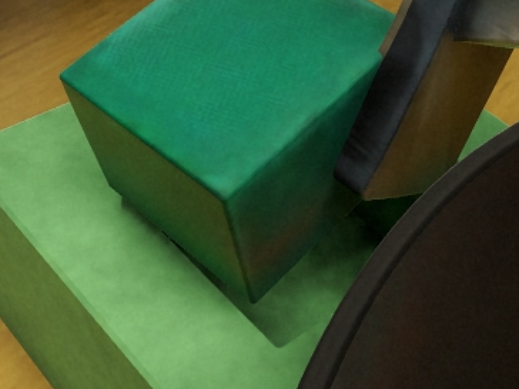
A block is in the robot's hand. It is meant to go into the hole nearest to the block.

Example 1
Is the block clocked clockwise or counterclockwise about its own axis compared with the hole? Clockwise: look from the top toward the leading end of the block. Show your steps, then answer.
Across its leading end, its midline runs from (176, 244) to (341, 94)
Matched to the hole, that would run from (169, 237) to (348, 98)
So it's rolled about 5° counterclockwise
Final answer: Counterclockwise
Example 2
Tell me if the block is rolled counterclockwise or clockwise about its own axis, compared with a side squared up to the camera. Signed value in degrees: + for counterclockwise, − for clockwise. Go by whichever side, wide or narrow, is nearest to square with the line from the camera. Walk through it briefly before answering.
Across its leading end, its midline runs from (176, 244) to (341, 94)
Square to the camera, that would run from (147, 190) to (378, 139)
So it's rolled about 36° counterclockwise
Final answer: 36
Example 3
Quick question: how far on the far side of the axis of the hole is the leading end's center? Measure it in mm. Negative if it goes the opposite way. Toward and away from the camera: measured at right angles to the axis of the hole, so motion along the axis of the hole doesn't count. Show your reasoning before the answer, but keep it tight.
Leading end at (263, 164), hole at (298, 211)
Gap along the axis ≈ 7.1 mm
Pushed straight in, it lands at (259, 199)
Its miss has a component of 7.4 px to the far side
Scale that way ≈ 4.86 px/mm
Offset = 7.4 / 4.86 = 1.5 mm
Final answer: 1.5
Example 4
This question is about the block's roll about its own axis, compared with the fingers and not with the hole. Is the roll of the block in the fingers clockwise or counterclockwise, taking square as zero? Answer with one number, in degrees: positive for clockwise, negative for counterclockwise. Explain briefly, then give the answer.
Across its leading end, its midline runs from (176, 244) to (341, 94)
Square in the fingers, that would run from (172, 240) to (346, 97)
So it's rolled about 3° counterclockwise
Final answer: -3
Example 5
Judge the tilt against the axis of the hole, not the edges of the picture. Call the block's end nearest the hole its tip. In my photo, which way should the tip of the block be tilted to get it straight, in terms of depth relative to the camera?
Toward the camera
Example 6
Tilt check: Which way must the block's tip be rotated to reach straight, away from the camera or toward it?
The tip must be rotated 11° toward the camera.
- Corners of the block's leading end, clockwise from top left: (106, 186), (270, 49), (421, 143), (255, 309)
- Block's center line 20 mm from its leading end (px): (243, 72)
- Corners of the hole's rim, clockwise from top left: (129, 198), (312, 106), (463, 225), (280, 352)
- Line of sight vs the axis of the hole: 44 deg
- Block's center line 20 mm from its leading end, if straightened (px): (276, 54)
